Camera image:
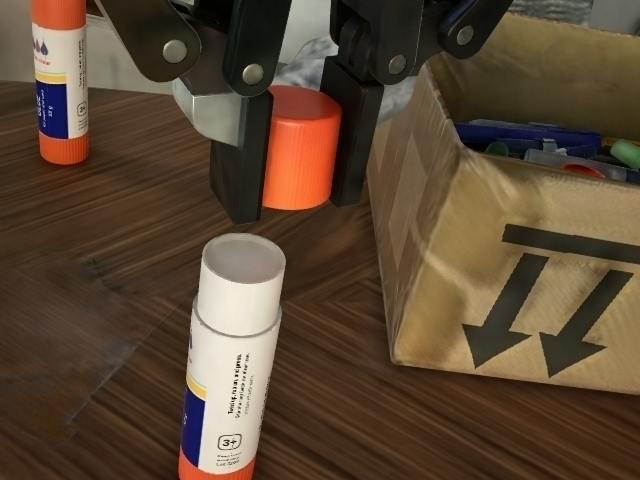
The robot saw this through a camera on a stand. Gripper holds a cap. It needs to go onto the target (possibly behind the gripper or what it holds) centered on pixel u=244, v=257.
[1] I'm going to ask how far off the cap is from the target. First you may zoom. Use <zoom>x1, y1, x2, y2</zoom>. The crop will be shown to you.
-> <zoom>90, 50, 420, 380</zoom>
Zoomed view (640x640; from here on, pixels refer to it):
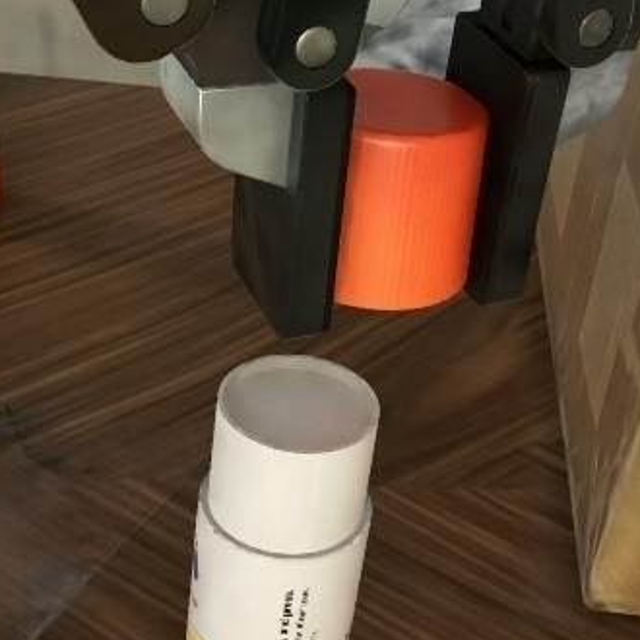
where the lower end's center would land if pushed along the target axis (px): (358, 367)
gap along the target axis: 18.5 mm

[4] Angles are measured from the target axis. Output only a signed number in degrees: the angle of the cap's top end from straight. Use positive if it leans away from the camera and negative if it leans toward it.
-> 4

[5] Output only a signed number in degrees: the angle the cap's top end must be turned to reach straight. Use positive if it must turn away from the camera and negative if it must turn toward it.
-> -4
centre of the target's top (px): (299, 401)
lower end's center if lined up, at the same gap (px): (313, 296)

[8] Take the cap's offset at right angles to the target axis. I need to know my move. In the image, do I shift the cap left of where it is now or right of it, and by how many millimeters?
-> Left of it, 8.0 mm

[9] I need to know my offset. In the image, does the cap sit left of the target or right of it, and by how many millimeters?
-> Right of it, 8.0 mm

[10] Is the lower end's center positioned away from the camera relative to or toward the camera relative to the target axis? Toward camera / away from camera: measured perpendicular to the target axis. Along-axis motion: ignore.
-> away

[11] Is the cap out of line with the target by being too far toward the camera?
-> No
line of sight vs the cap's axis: 63°
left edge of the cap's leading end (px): (283, 254)
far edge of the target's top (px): (307, 355)

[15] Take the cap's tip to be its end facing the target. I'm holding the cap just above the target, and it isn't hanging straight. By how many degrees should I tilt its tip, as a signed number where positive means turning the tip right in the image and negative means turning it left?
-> -3°

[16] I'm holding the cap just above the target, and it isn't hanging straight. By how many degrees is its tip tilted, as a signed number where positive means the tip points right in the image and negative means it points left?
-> 3°
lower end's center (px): (375, 265)
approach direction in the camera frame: [-0.17, 0.81, 0.57]
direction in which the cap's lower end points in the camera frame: [-0.12, 0.85, 0.52]
